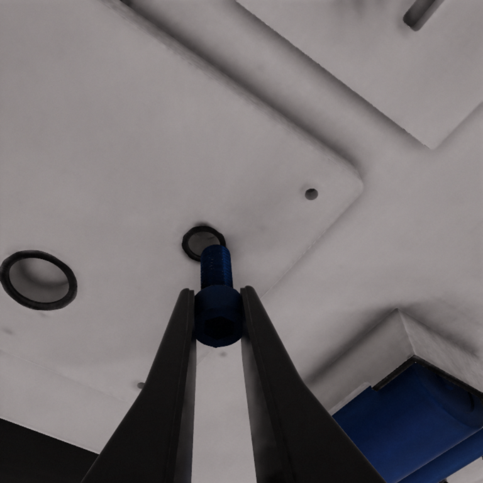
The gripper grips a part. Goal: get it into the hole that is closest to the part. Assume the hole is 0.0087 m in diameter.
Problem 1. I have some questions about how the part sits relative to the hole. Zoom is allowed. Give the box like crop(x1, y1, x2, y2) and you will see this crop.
crop(140, 220, 270, 350)
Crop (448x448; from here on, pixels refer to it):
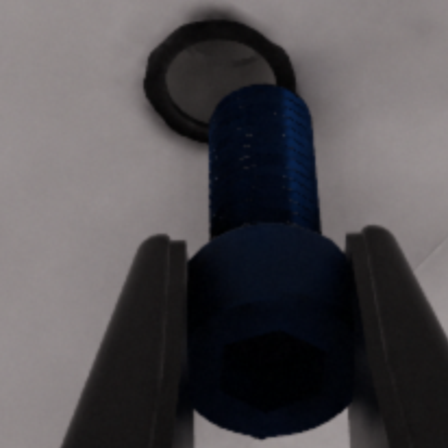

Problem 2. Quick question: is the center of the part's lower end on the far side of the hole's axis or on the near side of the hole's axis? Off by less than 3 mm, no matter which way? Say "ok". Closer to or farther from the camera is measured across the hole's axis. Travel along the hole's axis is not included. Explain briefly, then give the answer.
Leading end at [260, 121], hole at [220, 85]
Gap along the axis ≈ 1.8 mm
Pushed straight in, it lands at [261, 108]
Its miss has a component of 19.4 px to the far side
Scale that way ≈ 10.23 px/mm
Offset = 19.4 / 10.23 = 1.9 mm
Answer: ok

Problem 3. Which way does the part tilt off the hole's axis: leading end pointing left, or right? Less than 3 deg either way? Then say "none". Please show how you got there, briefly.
Leading end at [260, 121]
20 mm back along its center line: [268, 288]
If it were straight, that would be at [249, 289]
The difference has a component of 19.1 px right
At about 14.41 px/mm, that's 19.1 / 14.41 = 1.3 mm
Its back end leans asin(1.3 / 20) = 4° that way, so its leading end points left
Answer: left
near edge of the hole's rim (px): [224, 39]
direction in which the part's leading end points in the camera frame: [-0.07, -0.56, 0.82]
